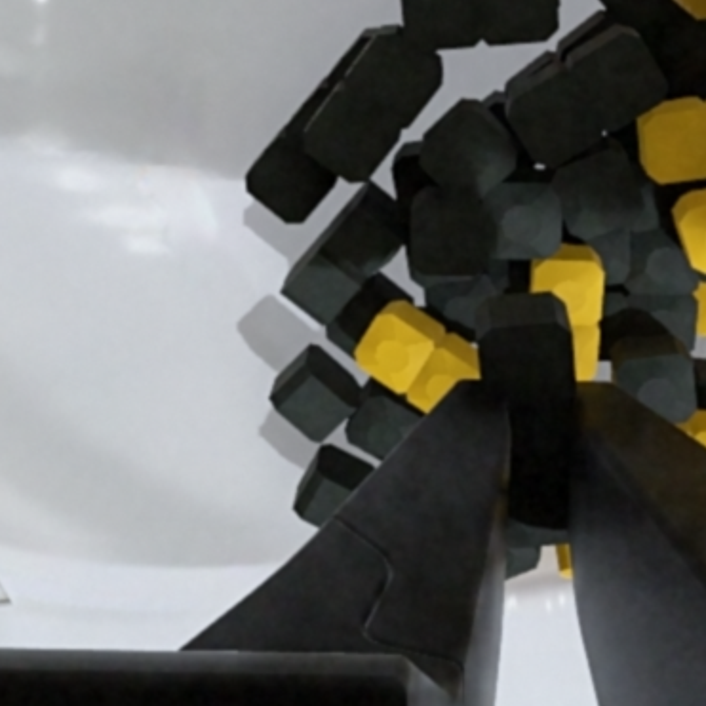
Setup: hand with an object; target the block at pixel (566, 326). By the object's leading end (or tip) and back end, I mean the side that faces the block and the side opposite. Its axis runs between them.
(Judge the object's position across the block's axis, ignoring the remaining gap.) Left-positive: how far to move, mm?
-5 mm
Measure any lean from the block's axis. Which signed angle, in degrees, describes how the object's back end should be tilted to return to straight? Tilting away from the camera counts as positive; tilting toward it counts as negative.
-3.9°
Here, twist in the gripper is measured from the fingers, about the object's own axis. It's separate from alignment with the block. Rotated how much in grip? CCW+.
+6.7°
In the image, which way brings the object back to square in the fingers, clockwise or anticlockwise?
clockwise
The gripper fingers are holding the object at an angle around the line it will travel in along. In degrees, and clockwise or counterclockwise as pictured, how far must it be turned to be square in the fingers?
6.7 degrees, clockwise
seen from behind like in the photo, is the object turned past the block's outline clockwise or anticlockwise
anticlockwise
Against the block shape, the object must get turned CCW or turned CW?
CW
